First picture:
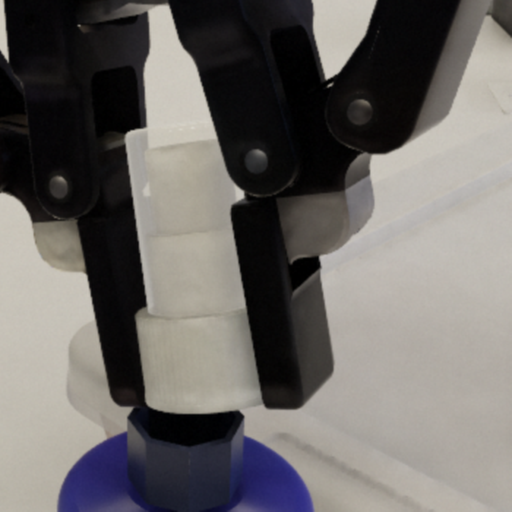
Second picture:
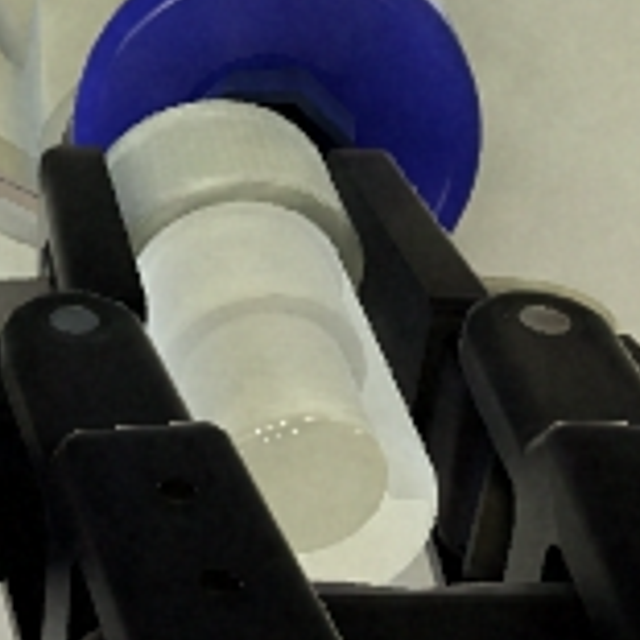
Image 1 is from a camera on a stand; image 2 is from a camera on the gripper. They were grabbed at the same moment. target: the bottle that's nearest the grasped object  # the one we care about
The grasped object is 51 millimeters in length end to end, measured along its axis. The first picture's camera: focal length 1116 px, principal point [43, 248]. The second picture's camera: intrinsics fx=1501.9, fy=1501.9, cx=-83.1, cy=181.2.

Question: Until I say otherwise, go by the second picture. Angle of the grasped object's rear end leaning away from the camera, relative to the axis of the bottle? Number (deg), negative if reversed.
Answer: 11.6
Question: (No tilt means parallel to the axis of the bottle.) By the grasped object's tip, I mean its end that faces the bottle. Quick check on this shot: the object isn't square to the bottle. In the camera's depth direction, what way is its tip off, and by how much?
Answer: Toward the camera, 11.6°
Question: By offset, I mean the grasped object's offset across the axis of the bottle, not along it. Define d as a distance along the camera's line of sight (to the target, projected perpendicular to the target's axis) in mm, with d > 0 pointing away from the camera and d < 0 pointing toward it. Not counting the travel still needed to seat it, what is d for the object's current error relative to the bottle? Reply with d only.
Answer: 3.5
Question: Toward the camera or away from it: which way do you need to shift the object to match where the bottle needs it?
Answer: Toward
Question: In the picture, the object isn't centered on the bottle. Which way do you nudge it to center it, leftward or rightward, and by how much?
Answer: Rightward, 5.2 mm
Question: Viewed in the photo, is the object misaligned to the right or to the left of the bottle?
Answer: Left
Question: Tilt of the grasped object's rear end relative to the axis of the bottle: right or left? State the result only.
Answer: Right
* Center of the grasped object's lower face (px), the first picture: [219, 393]
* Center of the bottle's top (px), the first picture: [185, 416]
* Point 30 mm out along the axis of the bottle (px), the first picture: [187, 277]
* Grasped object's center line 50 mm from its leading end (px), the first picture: [183, 129]
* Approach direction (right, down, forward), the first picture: [0.05, 0.90, 0.43]
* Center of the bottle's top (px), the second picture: [261, 180]
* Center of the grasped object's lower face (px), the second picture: [205, 210]
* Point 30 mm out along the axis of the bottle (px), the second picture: [246, 259]
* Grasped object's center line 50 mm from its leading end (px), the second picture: [305, 513]
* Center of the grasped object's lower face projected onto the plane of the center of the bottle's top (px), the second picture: [209, 197]
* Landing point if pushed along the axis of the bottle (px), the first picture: [218, 417]
